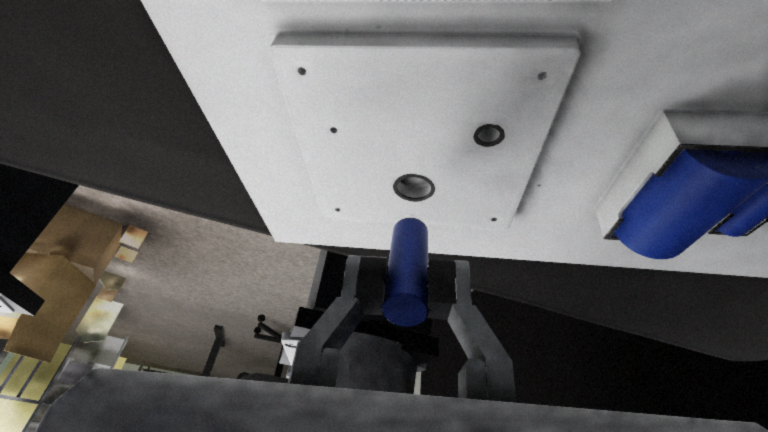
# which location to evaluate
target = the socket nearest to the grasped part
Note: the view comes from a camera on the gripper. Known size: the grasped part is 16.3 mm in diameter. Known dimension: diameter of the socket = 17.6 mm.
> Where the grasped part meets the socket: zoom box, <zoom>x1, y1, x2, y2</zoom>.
<zoom>290, 150, 540, 400</zoom>
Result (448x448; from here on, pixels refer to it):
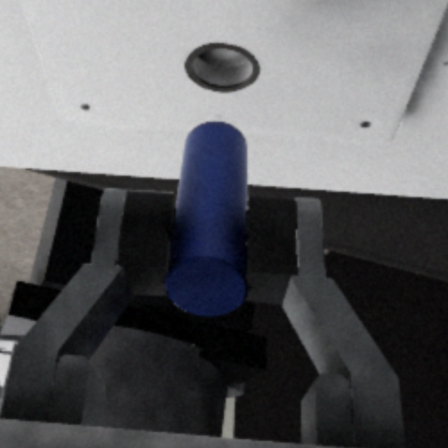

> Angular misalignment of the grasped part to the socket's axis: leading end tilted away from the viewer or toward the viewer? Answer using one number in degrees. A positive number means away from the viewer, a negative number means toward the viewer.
+23

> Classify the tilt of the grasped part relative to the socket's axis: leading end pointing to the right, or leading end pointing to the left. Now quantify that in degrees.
1° left

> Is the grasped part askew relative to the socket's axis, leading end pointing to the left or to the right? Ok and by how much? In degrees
1° left

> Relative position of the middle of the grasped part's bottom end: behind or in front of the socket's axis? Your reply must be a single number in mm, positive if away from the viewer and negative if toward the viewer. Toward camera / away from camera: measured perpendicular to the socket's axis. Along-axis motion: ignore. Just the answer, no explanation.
-5.0
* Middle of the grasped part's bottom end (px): [215, 146]
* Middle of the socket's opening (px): [222, 69]
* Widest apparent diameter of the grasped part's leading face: 63 px
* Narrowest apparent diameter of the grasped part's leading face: 52 px
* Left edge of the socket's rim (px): [191, 66]
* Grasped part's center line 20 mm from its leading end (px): [212, 194]
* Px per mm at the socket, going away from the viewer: 2.2
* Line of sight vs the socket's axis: 50°
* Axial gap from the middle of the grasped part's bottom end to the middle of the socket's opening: 30.7 mm
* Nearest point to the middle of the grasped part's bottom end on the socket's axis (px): [214, 157]
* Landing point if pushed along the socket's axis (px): [223, 57]
